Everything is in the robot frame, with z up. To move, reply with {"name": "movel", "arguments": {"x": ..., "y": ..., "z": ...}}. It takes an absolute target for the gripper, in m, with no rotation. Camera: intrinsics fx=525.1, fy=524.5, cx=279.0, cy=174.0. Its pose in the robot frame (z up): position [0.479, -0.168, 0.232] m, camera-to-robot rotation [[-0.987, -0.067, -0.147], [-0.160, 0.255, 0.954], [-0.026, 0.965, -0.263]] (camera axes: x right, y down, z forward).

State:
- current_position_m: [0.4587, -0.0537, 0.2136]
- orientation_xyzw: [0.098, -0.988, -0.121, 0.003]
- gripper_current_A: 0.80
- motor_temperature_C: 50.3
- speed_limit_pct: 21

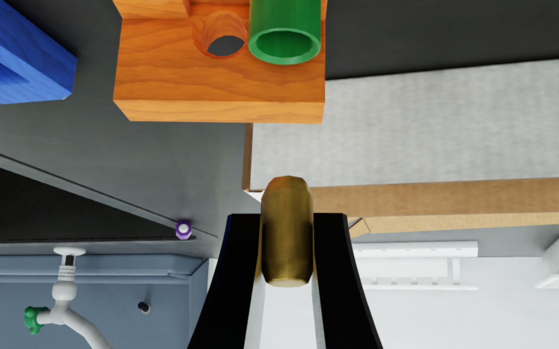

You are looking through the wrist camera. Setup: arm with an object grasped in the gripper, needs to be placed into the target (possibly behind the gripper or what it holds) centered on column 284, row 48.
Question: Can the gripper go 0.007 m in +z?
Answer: {"name": "movel", "arguments": {"x": 0.4587, "y": -0.0537, "z": 0.2206}}
